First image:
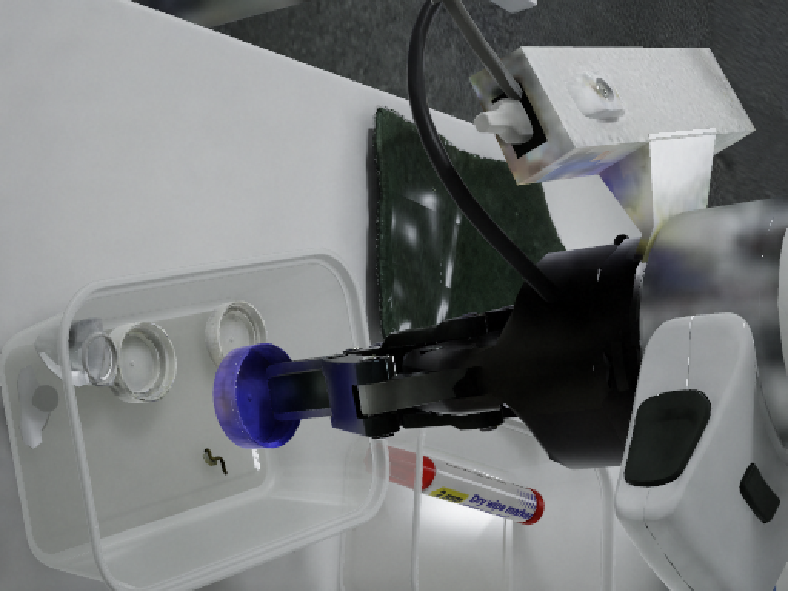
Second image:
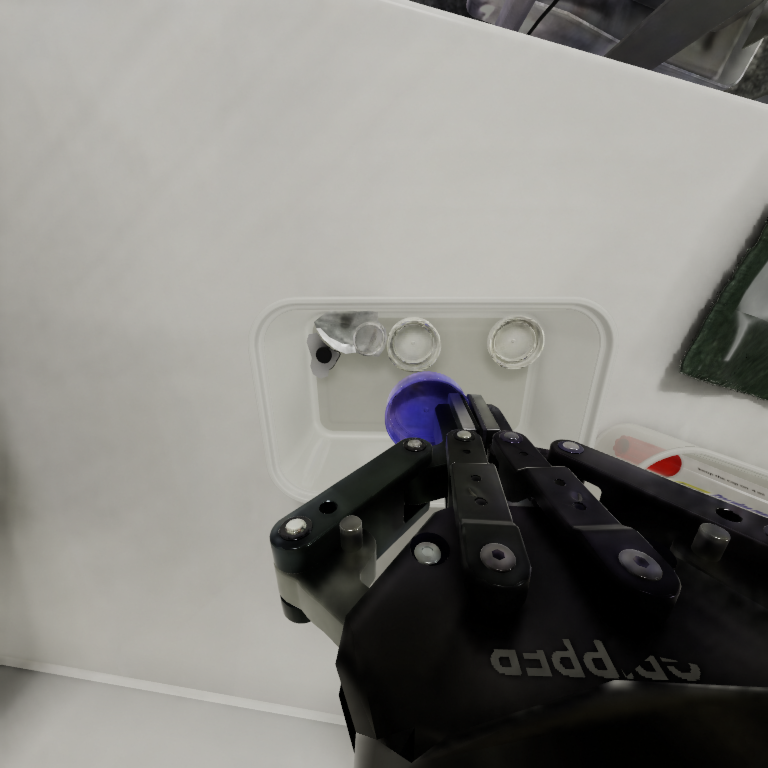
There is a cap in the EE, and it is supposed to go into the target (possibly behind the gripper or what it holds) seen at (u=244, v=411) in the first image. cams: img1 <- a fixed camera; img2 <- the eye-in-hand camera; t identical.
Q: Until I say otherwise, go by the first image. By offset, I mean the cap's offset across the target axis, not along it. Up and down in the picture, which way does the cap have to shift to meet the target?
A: Down

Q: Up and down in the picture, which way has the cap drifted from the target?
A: Up

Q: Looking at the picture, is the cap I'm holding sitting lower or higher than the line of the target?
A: higher

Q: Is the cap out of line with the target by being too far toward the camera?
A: Yes
